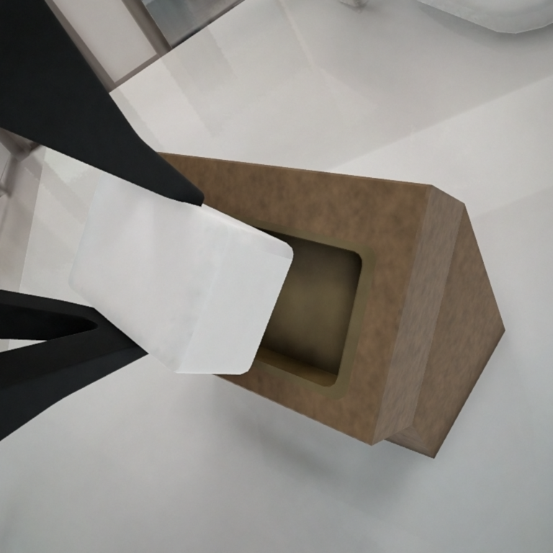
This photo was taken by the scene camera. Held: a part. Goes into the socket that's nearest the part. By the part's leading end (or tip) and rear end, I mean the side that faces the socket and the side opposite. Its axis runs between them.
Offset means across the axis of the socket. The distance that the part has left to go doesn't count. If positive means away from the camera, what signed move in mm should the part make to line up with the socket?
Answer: -8.0 mm

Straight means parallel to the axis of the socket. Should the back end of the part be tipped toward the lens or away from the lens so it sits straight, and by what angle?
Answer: Toward the lens, 5°

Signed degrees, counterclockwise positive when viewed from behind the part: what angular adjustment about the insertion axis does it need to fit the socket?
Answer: +8

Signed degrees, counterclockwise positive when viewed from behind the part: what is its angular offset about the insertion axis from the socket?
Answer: -8

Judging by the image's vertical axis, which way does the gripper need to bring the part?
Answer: Down

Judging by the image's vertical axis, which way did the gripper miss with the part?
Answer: Up

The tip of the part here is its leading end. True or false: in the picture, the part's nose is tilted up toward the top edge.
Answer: False
